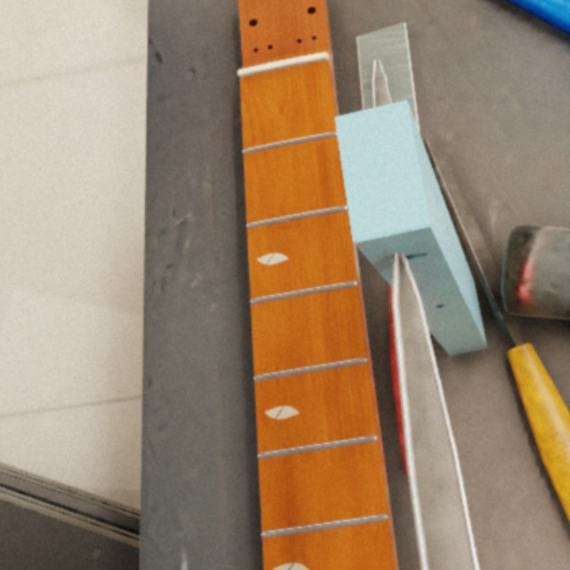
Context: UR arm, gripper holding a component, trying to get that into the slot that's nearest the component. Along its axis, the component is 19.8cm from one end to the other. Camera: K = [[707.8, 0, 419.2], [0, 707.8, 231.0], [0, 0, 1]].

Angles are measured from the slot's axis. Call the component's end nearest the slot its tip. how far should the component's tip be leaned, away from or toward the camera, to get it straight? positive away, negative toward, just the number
-6°
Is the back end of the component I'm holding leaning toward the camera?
Yes.
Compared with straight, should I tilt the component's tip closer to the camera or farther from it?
Closer to the camera.
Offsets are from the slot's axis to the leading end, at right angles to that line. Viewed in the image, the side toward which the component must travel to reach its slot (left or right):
Right
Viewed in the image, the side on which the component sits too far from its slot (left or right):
Left
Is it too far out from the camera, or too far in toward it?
Too far in toward the camera, 5.1 mm.
